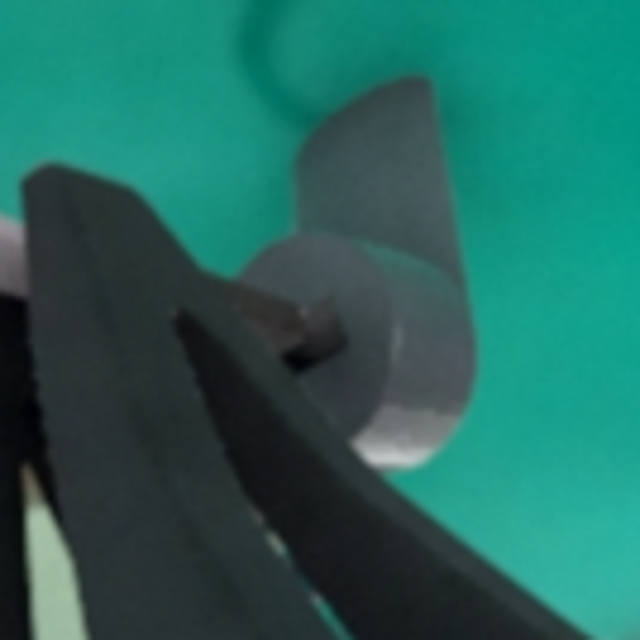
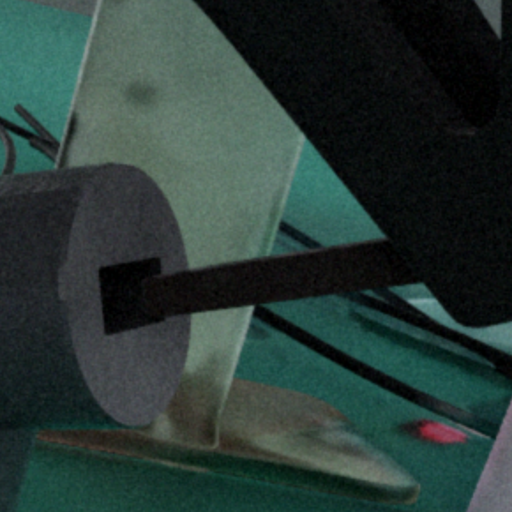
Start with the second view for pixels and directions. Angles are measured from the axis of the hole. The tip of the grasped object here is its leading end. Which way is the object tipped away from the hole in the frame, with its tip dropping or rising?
dropping
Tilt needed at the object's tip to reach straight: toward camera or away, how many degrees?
Toward, 11°
